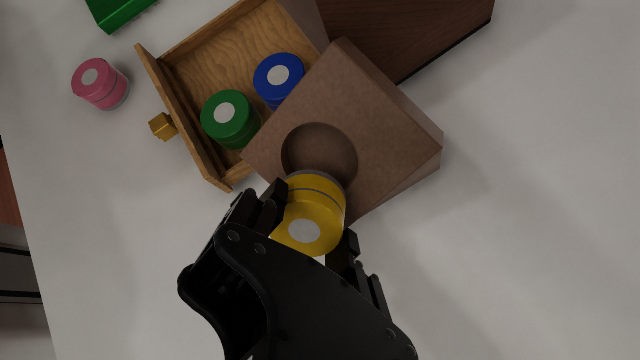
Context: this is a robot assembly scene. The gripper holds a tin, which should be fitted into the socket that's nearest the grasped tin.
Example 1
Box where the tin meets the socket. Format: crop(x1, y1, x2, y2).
crop(200, 90, 410, 300)
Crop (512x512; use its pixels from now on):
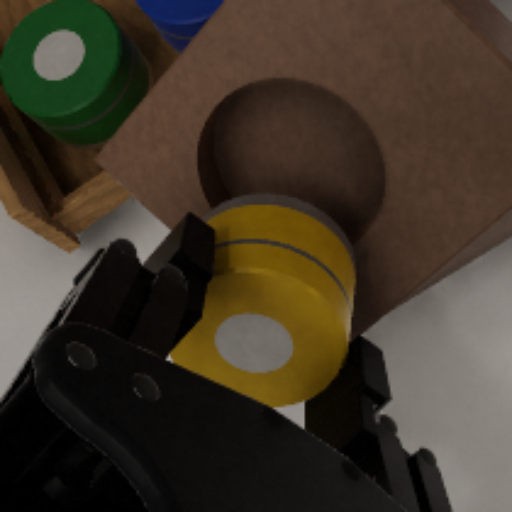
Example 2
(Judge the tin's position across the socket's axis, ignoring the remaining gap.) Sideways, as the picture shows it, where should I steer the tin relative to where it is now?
Further right
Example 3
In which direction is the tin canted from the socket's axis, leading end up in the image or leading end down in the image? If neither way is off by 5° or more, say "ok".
up
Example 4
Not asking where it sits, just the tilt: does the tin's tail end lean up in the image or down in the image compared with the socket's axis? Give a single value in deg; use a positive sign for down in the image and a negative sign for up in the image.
9
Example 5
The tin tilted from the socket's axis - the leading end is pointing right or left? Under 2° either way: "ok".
left
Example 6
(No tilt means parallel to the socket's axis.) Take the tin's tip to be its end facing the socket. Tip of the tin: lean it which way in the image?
Right
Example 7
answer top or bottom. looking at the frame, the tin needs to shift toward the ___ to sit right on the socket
top
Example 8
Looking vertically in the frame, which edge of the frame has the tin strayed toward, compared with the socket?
The bottom edge
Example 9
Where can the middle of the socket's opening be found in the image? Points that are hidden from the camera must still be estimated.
(289, 172)
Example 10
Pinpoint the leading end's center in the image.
(271, 262)
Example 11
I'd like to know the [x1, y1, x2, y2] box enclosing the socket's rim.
[197, 78, 385, 260]
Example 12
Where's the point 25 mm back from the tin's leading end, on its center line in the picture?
(255, 337)
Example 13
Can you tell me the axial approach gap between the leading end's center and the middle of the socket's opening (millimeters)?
8 mm
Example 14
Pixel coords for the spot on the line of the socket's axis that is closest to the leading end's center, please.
(278, 187)
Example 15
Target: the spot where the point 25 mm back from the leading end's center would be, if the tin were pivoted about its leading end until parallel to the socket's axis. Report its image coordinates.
(235, 318)
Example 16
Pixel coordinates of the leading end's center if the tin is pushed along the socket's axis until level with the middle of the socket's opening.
(282, 246)
